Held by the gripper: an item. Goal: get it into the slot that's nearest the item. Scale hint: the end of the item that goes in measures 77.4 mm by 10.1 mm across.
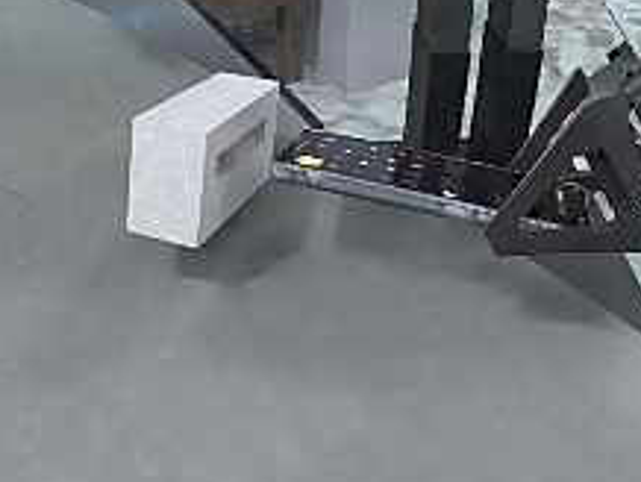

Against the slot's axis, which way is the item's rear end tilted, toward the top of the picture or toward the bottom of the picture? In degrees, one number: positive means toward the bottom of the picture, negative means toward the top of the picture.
+0.2

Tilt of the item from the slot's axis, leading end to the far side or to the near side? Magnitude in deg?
0.2° to the far side

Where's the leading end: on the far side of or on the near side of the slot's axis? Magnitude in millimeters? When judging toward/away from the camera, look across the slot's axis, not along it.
Can't tell exactly from this view: somewhere between 12.0 mm to the near side and 11.0 mm to the far side. I'd look again from closer, or from another side.

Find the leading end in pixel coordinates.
(286, 150)

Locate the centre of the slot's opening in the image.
(242, 147)

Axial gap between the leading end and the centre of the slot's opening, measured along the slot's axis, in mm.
22.7 mm

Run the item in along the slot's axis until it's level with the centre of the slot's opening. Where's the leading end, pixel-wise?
(246, 142)
